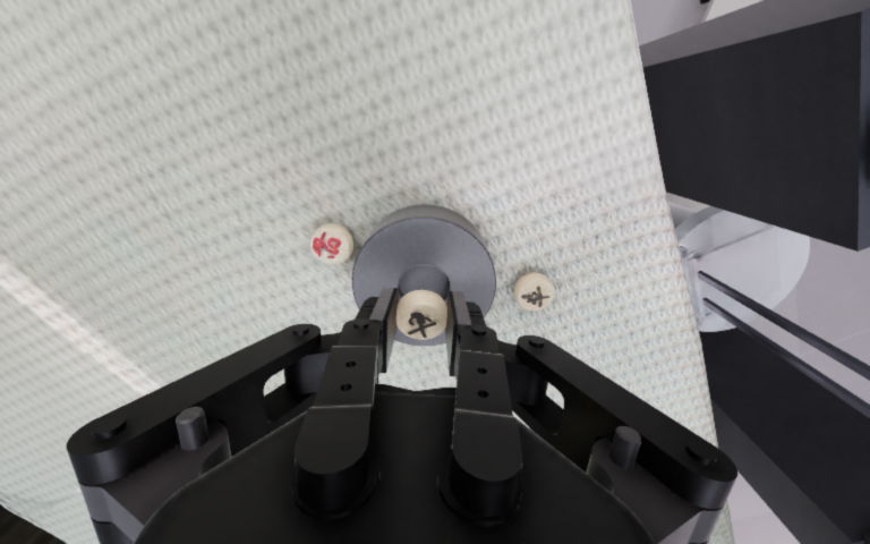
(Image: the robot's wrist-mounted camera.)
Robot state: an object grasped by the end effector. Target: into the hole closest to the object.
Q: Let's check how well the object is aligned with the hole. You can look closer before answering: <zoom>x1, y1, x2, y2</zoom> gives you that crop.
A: <zoom>370, 220, 490, 340</zoom>
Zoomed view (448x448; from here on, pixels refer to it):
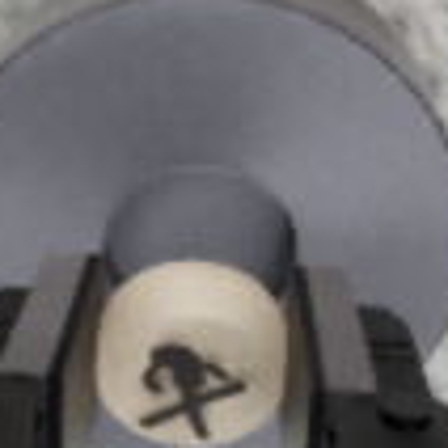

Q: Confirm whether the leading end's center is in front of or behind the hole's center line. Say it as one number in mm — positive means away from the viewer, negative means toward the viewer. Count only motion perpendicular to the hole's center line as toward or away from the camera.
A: -5

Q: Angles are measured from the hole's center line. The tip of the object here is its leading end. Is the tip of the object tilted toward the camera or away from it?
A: toward

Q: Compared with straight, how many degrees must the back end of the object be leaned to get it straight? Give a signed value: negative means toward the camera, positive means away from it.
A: -12.5°

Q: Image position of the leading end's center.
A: [194, 326]

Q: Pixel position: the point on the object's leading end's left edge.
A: [102, 320]

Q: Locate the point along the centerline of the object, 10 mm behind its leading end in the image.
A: [190, 381]

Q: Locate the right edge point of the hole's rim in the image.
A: [296, 259]

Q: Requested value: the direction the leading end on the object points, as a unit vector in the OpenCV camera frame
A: [0.01, -0.60, 0.80]

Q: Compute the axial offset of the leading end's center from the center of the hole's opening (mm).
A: 30 mm

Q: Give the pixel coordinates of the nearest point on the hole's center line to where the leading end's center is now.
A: [192, 356]

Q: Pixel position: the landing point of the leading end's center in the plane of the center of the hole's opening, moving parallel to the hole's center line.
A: [201, 225]
